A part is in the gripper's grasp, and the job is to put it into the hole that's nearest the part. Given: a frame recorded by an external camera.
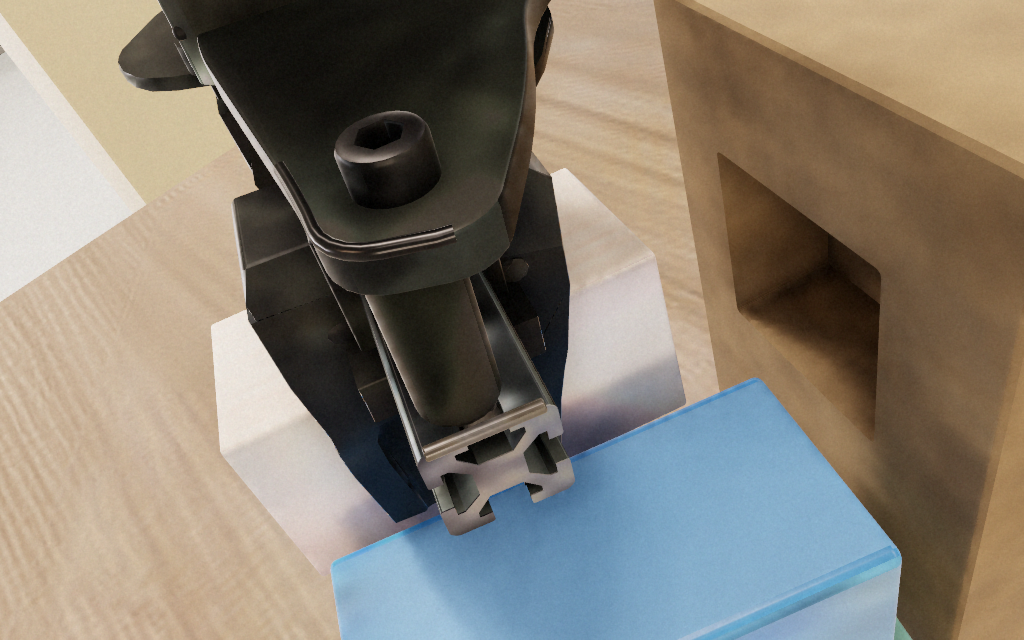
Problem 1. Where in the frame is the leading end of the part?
[625, 283]

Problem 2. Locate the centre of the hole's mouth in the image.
[794, 295]

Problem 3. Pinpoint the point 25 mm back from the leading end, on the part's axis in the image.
[479, 353]

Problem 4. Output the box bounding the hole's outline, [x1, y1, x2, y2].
[716, 150, 881, 444]

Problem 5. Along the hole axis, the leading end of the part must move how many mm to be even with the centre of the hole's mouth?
19.1 mm

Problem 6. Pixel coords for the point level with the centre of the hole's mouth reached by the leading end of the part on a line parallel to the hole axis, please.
[733, 228]

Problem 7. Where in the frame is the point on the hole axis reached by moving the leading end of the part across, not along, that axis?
[678, 355]

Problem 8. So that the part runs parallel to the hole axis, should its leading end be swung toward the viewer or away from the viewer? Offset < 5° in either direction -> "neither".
neither

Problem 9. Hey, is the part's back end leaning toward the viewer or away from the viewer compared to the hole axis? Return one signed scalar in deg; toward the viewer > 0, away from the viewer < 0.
1

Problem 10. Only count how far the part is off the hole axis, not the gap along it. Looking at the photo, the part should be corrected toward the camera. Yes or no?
Yes

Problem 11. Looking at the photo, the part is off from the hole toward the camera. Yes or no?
No

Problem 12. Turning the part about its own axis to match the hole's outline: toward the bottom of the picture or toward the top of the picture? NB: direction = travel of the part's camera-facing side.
down

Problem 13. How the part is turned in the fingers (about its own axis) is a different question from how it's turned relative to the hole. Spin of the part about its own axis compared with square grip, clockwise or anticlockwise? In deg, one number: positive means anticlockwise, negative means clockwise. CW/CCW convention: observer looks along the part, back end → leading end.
6

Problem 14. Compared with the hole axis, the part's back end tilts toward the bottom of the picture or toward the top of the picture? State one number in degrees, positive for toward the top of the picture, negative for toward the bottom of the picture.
1
